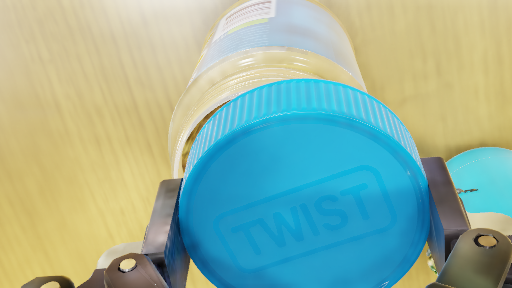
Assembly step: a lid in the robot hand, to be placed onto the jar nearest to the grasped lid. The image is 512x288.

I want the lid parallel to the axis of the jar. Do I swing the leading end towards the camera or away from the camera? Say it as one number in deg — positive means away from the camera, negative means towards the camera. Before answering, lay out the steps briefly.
If it were straight, the lid would be seen about 29° from end-on
It's seen about 34° from end-on
Its back end leans 34 - 29 = 5° away from the camera, so its leading end points towards the camera
Answer: +5
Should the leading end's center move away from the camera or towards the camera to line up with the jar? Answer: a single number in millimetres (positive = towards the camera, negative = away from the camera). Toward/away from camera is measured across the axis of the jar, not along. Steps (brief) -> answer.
Leading end at (302, 185), jar at (273, 182)
Gap along the axis ≈ 4.1 mm
Pushed straight on, it lands at (301, 179)
Its miss has a component of 2.2 px towards the camera
Scale that way ≈ 2.8 px/mm
Offset = 2.2 / 2.8 = 0.8 mm
Answer: -0.8
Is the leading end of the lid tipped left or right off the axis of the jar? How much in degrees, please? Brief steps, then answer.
Leading end at (302, 185)
10 mm back along its center line: (303, 204)
If it were straight, that would be at (302, 202)
The difference has a component of 0.2 px right
At about 3.41 px/mm, that's 0.2 / 3.41 = 0.1 mm
Its back end leans asin(0.1 / 10) = 1° that way, so its leading end points left
Answer: 1° left
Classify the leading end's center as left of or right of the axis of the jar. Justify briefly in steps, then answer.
Leading end at (302, 185), jar at (273, 182)
Gap along the axis ≈ 4.1 mm
Pushed straight on, it lands at (301, 179)
Its miss has a component of 27.9 px right
Scale that way ≈ 3.18 px/mm
Offset = 27.9 / 3.18 = 8.8 mm
Answer: Right
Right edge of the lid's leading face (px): (420, 184)
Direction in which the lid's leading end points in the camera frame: [0.03, -0.50, 0.87]
